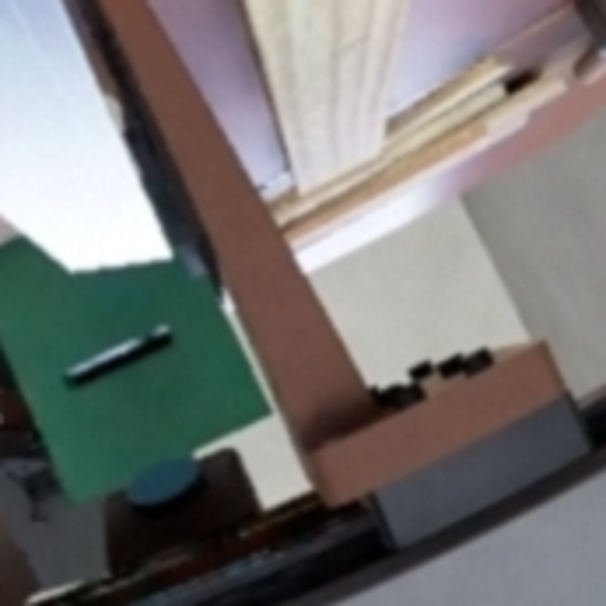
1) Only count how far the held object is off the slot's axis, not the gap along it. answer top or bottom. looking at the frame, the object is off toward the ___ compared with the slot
top

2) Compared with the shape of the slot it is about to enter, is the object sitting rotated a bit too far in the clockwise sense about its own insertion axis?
Yes

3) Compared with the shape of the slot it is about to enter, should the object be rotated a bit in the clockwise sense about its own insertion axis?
No

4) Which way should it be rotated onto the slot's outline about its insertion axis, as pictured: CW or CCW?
CCW
